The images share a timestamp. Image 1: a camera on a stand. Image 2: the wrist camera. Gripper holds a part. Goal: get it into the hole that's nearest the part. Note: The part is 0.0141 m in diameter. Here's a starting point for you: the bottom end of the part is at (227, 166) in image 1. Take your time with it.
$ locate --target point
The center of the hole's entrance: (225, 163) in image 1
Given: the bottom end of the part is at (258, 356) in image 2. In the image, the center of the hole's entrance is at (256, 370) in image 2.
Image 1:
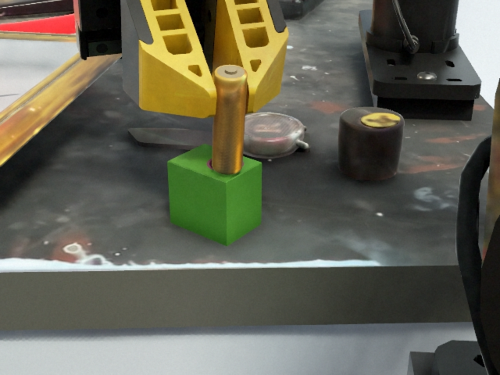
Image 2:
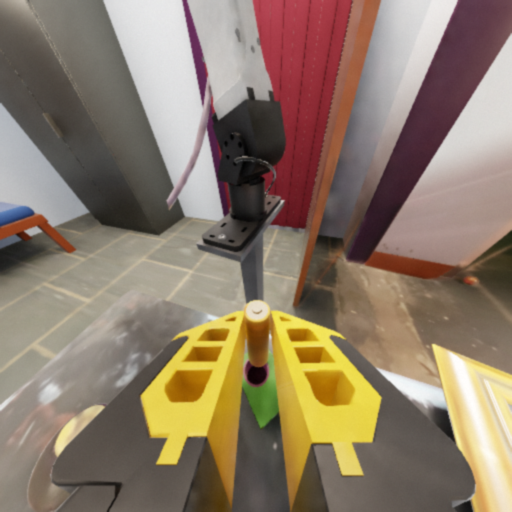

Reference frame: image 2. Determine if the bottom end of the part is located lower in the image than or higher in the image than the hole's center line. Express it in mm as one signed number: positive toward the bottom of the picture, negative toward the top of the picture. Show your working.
Leading end at (258, 356), hole at (256, 370)
Gap along the axis ≈ 2.0 mm
Pushed straight in, it lands at (258, 357)
Its miss has a component of 13.0 px toward the top of the picture
Scale that way ≈ 1.72 px/mm
Offset = 13.0 / 1.72 = 7.6 mm
Final answer: -7.6

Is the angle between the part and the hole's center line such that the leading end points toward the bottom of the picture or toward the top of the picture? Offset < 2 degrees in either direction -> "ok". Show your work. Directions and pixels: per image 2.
Leading end at (258, 356)
50 mm back along its center line: (256, 308)
If it were straight, that would be at (255, 324)
The difference has a component of 16.5 px toward the top of the picture
At about 1.9 px/mm, that's 16.5 / 1.9 = 8.7 mm
Its tail end leans asin(8.7 / 50) = 10° that way, so its leading end points toward the bottom of the picture
Final answer: down

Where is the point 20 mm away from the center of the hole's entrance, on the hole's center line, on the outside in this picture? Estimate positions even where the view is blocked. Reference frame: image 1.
(224, 124)

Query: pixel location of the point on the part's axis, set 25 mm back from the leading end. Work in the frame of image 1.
(229, 120)

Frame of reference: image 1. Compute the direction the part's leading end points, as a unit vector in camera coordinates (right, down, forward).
[-0.05, 0.80, 0.60]

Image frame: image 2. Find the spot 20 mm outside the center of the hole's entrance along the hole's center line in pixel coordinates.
(255, 361)

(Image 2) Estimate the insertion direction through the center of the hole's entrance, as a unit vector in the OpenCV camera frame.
[0.04, 0.74, 0.67]

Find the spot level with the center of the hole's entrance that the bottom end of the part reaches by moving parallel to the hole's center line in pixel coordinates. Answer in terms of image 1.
(227, 170)
